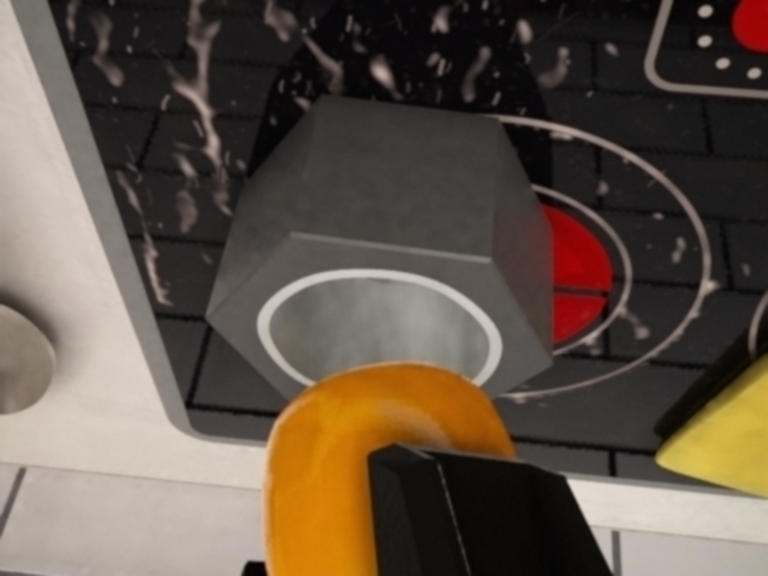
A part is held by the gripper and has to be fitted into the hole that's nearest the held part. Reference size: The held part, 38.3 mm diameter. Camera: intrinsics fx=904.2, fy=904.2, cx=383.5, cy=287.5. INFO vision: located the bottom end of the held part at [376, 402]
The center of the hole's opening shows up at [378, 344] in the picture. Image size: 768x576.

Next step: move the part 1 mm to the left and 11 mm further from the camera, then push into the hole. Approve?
No. Swing the part's tail end 15.7 deg to the left and 3.0 deg nearer to the camera, pivoting on its leading end. Then make that move, and guide it straight in.
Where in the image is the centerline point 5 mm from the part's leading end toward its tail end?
[381, 431]
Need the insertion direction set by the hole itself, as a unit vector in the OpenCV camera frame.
[0.11, -0.79, 0.60]
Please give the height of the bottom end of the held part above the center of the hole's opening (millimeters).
18 mm
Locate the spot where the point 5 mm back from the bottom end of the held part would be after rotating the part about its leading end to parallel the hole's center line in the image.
[372, 430]
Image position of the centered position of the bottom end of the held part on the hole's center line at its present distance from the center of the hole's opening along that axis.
[366, 435]
